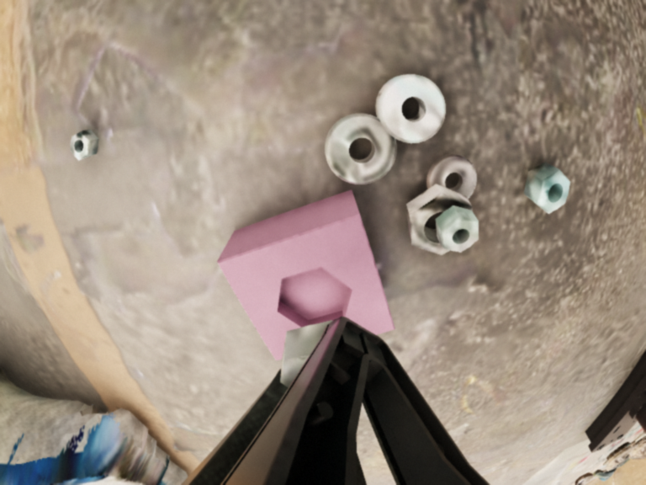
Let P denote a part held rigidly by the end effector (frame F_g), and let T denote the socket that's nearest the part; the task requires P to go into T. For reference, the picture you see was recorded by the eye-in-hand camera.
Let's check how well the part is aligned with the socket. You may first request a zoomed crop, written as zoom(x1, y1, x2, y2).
zoom(210, 180, 440, 410)
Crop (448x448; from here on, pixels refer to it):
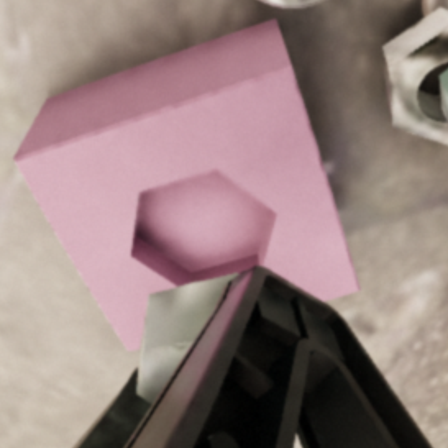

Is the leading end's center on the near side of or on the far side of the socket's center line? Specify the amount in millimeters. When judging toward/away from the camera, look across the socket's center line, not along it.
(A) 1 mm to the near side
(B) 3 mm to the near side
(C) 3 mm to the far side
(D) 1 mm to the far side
B

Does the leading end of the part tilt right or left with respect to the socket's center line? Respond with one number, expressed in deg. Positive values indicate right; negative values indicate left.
0

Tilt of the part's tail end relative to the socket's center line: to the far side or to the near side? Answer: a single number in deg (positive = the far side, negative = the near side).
+7

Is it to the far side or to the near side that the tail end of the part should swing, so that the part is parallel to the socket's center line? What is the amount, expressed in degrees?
Near side, 7°

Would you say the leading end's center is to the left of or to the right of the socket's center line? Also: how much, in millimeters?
Right, 2 mm

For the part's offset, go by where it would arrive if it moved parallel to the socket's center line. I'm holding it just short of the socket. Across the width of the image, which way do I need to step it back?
To the left.

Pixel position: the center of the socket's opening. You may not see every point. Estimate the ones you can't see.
(202, 236)

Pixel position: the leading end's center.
(219, 326)

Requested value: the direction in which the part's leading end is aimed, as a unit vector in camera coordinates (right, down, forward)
[-0.01, -0.54, 0.84]

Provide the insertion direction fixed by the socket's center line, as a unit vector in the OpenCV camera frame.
[-0.01, -0.44, 0.90]

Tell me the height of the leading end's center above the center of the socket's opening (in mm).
24 mm

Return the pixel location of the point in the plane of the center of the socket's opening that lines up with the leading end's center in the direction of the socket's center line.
(217, 220)

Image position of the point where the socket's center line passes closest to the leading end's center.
(200, 342)
